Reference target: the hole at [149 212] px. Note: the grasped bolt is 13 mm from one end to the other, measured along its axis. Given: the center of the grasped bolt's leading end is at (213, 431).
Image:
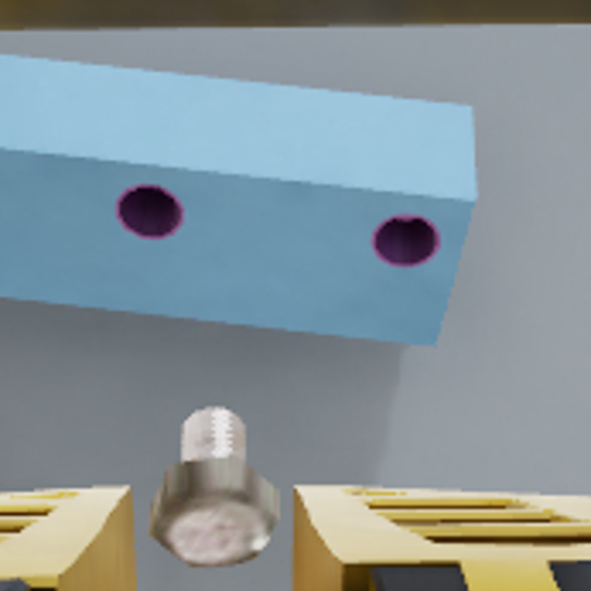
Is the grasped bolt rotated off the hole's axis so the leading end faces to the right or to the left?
Left
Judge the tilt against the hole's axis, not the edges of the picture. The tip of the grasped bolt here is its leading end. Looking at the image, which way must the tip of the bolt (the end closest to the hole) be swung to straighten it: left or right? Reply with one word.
right
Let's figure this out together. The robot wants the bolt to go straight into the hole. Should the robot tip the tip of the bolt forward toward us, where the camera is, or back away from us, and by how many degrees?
Forward toward us, 6 degrees.
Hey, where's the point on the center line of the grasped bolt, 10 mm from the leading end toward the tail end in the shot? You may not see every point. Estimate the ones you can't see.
(213, 507)
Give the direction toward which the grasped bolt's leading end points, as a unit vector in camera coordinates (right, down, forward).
[0.01, -0.70, 0.72]
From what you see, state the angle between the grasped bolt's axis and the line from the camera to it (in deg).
43°
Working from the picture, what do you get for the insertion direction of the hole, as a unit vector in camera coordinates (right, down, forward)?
[0.11, -0.75, 0.65]
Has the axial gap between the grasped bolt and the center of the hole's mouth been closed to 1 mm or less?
No
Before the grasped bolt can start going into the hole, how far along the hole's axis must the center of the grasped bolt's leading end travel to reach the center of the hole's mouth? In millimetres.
29.6 mm
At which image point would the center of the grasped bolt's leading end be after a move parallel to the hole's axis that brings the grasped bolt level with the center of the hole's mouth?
(240, 232)
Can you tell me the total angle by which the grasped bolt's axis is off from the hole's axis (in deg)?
8°
